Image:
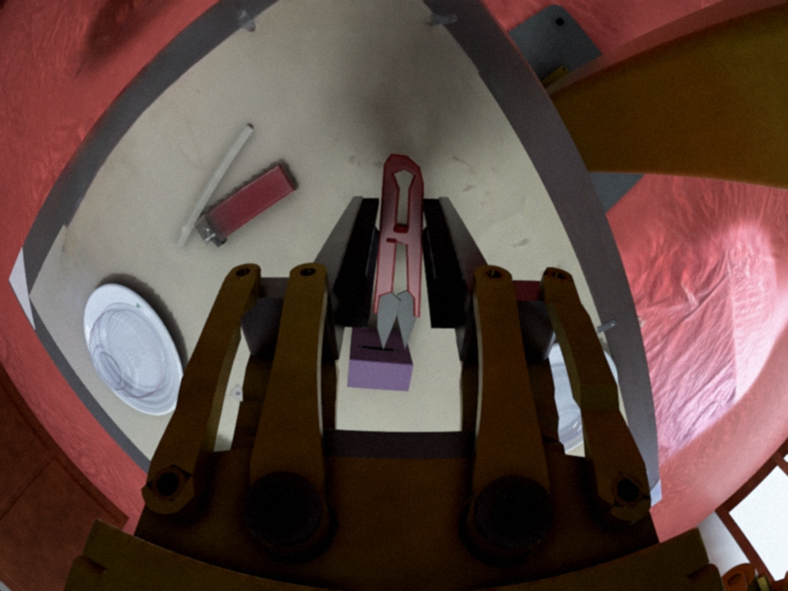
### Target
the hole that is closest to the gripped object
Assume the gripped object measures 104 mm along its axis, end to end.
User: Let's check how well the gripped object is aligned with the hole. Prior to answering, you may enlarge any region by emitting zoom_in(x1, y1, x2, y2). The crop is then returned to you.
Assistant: zoom_in(300, 240, 500, 440)
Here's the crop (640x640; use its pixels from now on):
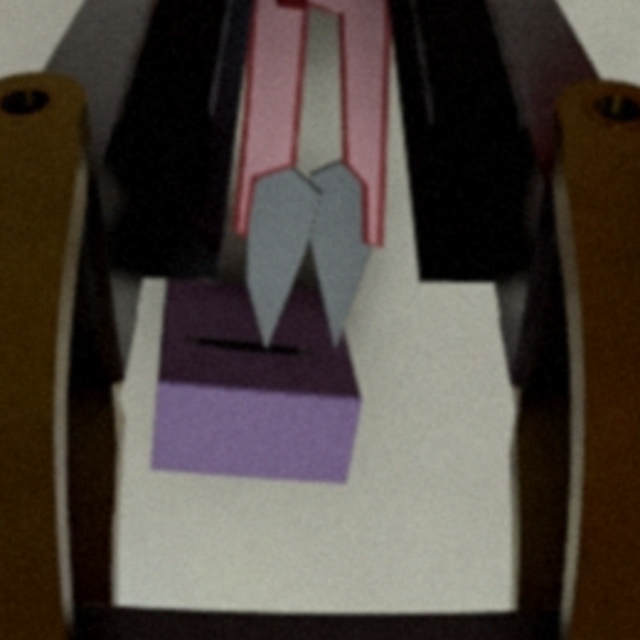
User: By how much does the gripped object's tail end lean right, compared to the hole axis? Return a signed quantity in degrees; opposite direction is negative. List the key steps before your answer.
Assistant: Leading end at (300, 349)
50 mm back along its center line: (316, 84)
If it were straight, that would be at (342, 72)
The difference has a component of 24.1 px left
At about 6.4 px/mm, that's 24.1 / 6.4 = 3.8 mm
Its tail end leans asin(3.8 / 50) = 4° that way, so its leading end points right
=> -4
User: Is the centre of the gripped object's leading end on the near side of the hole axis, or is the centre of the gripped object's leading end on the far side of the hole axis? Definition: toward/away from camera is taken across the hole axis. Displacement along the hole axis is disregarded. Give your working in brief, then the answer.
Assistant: Leading end at (300, 349), hole at (249, 346)
Gap along the axis ≈ 12.5 mm
Pushed straight in, it lands at (291, 409)
Its miss has a component of 56.1 px to the near side
Scale that way ≈ 2.59 px/mm
Offset = 56.1 / 2.59 = 21.7 mm
=> Near side
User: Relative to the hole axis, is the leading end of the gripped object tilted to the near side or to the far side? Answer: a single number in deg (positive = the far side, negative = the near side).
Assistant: +9
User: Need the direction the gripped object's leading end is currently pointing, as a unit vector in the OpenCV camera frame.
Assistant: [-0.05, 0.89, 0.46]
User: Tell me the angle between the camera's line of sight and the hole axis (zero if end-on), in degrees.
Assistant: 62
